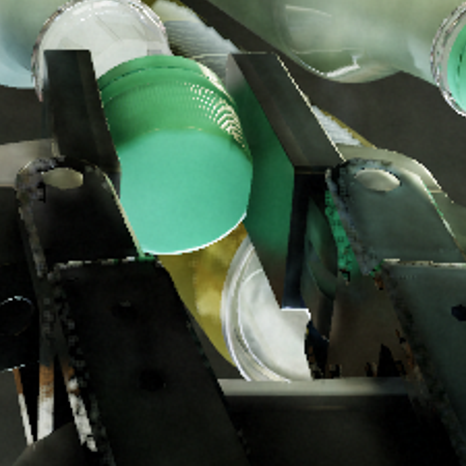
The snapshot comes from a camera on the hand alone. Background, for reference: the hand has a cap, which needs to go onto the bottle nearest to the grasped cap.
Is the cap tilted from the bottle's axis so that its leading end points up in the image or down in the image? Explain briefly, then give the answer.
Leading end at (154,118)
10 mm back along its center line: (164,158)
If it were straight, that would be at (177,143)
The difference has a component of 15.0 px down in the image
At about 6.06 px/mm, that's 15.0 / 6.06 = 2.5 mm
Its rear end leans asin(2.5 / 10) = 14° that way, so its leading end points up in the image
Answer: up

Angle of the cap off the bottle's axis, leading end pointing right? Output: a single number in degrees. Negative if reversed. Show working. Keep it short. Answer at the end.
Leading end at (154,118)
10 mm back along its center line: (164,158)
If it were straight, that would be at (177,143)
The difference has a component of 11.8 px left
At about 6.19 px/mm, that's 11.8 / 6.19 = 1.9 mm
Its rear end leans asin(1.9 / 10) = 11° that way, so its leading end points right
Answer: +11

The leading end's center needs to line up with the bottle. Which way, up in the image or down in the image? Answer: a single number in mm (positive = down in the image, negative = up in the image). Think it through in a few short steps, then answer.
Leading end at (154,118), bottle at (131,95)
Gap along the axis ≈ 10.5 mm
Pushed straight on, it lands at (132,94)
Its miss has a component of 0.9 px up in the image
Scale that way ≈ 5.49 px/mm
Offset = 0.9 / 5.49 = 0.2 mm
Answer: +0.2

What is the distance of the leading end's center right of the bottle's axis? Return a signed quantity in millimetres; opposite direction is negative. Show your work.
Leading end at (154,118), bottle at (131,95)
Gap along the axis ≈ 10.5 mm
Pushed straight on, it lands at (132,94)
Its miss has a component of 0.2 px right
Scale that way ≈ 5.58 px/mm
Offset = 0.2 / 5.58 = 0.0 mm
Answer: 0.0
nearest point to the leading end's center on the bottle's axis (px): (154,119)
